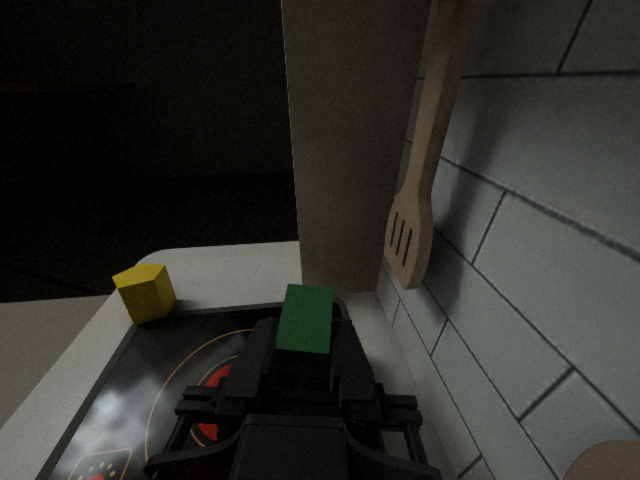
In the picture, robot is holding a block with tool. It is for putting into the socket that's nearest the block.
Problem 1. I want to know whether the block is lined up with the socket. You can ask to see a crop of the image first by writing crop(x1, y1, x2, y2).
crop(240, 280, 400, 440)
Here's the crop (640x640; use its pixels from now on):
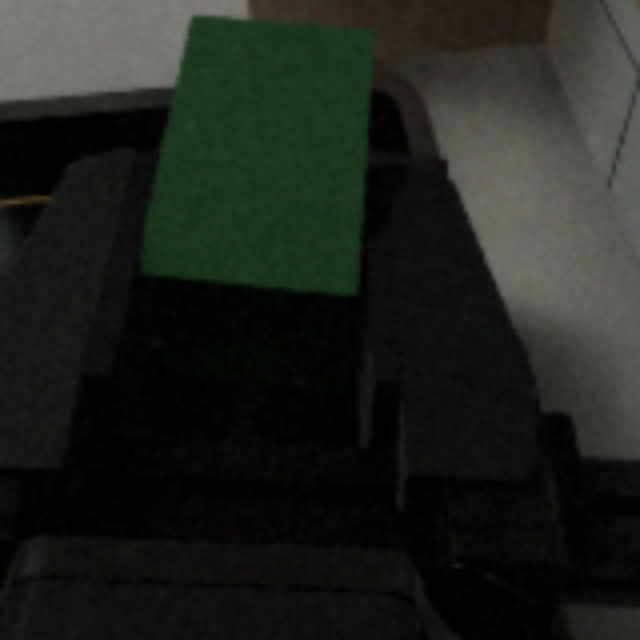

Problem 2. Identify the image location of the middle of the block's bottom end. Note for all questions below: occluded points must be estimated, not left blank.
[273, 256]

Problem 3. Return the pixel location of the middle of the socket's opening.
[262, 309]

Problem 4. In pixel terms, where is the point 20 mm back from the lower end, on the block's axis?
[269, 201]

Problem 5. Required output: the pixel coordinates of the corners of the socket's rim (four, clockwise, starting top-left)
[199, 189], [371, 210], [341, 462], [128, 429]

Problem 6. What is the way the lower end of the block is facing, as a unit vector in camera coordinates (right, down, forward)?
[-0.01, 0.70, 0.71]

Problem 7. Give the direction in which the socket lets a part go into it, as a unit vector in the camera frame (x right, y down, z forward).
[0.00, 0.84, 0.54]

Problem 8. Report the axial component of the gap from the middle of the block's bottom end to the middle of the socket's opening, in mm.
4.9

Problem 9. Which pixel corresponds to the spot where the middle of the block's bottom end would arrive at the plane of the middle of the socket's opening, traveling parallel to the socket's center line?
[273, 275]

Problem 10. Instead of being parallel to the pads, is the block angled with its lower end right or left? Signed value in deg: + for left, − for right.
-1

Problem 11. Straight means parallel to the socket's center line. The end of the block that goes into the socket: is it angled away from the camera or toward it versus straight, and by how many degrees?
Away from the camera, 13°

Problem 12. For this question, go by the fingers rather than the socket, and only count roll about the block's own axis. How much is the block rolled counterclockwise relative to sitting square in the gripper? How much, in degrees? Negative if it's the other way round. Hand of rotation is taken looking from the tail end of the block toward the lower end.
-4

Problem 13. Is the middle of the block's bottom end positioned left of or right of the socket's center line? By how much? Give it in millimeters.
2.1 mm right

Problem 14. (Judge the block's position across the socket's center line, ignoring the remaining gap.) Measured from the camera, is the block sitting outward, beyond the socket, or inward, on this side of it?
Outward

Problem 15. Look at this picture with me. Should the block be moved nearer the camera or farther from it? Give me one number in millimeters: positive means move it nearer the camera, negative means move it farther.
+5.7 mm

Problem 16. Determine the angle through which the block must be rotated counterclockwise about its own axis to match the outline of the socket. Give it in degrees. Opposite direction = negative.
-3

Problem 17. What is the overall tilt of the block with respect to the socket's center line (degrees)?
13
